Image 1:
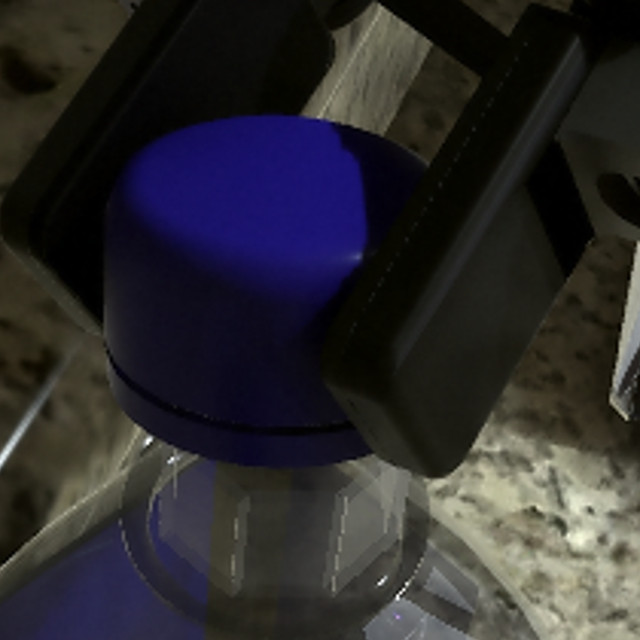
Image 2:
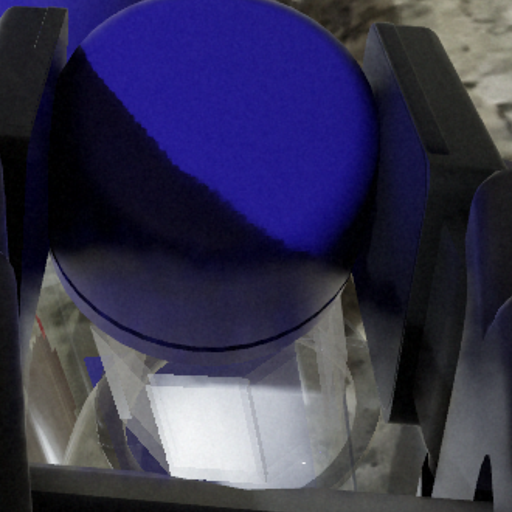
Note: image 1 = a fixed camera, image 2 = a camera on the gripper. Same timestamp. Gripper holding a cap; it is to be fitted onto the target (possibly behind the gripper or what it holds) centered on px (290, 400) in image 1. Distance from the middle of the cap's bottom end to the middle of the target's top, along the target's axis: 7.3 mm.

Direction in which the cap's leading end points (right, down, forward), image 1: [-0.11, 0.83, 0.54]
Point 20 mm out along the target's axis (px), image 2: (182, 150)
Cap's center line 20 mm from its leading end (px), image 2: (216, 108)
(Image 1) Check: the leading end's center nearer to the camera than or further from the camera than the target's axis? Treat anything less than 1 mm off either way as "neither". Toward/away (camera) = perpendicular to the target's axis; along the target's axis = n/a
Nearer
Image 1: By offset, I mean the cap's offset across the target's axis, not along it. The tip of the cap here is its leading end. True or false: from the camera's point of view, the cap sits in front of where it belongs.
True
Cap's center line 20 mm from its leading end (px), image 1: (285, 175)
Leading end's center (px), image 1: (279, 370)
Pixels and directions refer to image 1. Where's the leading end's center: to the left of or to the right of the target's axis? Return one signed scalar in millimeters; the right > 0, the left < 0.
-1.3
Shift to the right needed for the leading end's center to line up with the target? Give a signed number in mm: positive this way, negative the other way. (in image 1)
1.3
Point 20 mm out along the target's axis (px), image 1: (305, 259)
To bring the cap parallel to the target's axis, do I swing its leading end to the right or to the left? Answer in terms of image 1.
Left
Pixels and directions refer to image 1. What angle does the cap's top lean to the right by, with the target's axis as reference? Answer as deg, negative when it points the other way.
-3
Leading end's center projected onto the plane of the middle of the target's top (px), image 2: (211, 271)
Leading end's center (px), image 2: (200, 222)
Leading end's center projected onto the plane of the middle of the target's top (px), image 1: (274, 419)
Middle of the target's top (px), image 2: (213, 291)
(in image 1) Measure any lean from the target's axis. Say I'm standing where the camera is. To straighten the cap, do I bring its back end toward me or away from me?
Toward
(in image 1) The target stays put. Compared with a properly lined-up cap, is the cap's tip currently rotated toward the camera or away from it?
The tip is rotated 18° toward the camera.
